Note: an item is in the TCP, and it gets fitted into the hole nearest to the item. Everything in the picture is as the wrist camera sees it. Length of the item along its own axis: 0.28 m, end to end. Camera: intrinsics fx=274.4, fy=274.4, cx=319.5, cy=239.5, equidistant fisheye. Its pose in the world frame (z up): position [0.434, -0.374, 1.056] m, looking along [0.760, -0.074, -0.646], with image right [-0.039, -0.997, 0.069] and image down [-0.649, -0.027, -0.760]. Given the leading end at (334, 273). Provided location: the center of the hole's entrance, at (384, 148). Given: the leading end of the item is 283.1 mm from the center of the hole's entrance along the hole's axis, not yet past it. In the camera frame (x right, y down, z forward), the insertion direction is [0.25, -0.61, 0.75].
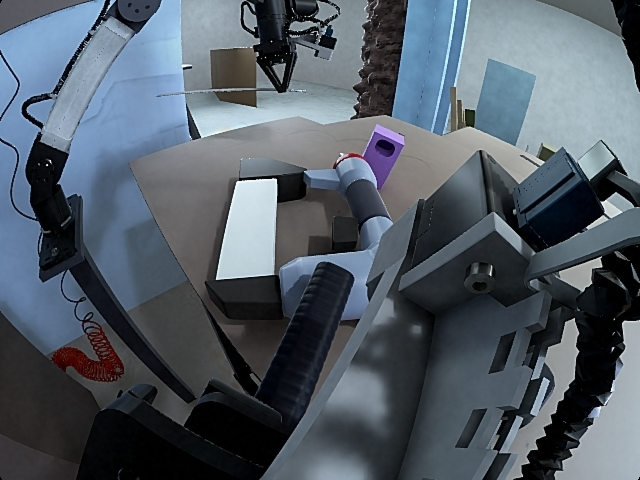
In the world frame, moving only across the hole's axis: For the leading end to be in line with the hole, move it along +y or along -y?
-y

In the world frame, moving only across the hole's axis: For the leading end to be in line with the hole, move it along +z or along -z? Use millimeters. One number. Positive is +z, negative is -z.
-2.5

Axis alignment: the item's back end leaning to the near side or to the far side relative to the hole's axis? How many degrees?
2° to the far side

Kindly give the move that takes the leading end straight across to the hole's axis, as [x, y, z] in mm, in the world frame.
[-6.2, -21.0, -2.5]

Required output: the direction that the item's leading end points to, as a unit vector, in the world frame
[0.94, -0.35, 0.04]

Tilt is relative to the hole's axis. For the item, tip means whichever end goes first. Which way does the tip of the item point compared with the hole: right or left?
Right

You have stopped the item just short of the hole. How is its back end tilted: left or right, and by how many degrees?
Left, 4°

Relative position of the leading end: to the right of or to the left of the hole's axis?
left

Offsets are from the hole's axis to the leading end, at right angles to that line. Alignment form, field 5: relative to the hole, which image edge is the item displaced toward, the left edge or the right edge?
Left edge
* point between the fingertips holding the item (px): (273, 417)
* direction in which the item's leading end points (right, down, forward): [0.32, -0.63, 0.71]
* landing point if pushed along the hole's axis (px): (371, 144)
